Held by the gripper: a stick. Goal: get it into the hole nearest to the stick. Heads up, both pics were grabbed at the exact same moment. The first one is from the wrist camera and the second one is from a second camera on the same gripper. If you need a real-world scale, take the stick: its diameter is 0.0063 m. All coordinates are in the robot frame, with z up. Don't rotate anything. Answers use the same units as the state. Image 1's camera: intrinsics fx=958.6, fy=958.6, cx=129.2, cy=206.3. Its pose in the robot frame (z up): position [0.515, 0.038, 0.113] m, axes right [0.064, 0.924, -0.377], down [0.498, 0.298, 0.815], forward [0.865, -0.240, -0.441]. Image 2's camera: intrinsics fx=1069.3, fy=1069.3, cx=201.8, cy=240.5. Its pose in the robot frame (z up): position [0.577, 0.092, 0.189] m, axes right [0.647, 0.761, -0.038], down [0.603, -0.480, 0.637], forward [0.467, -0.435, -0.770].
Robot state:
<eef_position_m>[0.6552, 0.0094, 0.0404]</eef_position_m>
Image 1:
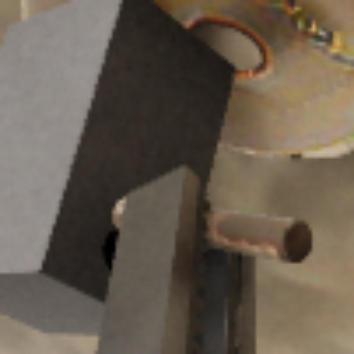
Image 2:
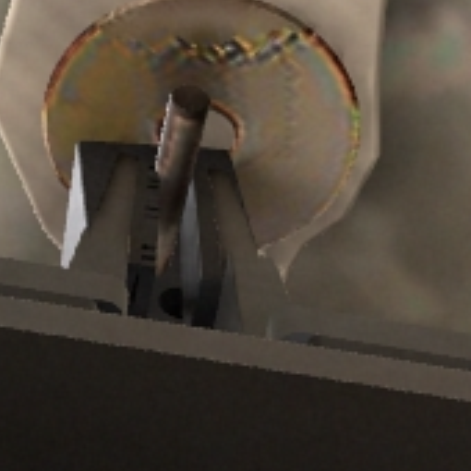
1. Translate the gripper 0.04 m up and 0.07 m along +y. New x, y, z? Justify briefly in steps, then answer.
Now at [0.6552, 0.0094, 0.0404]
Move by [0.0000, 0.0700, 0.0400]
x: 0.6552 + 0.0000 = 0.6552
y: 0.0094 + 0.0700 = 0.0794
z: 0.0404 + 0.0400 = 0.0804
=> [0.6552, 0.0794, 0.0804]
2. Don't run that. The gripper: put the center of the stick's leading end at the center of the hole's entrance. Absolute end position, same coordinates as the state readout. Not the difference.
[0.6639, 0.0090, 0.0438]
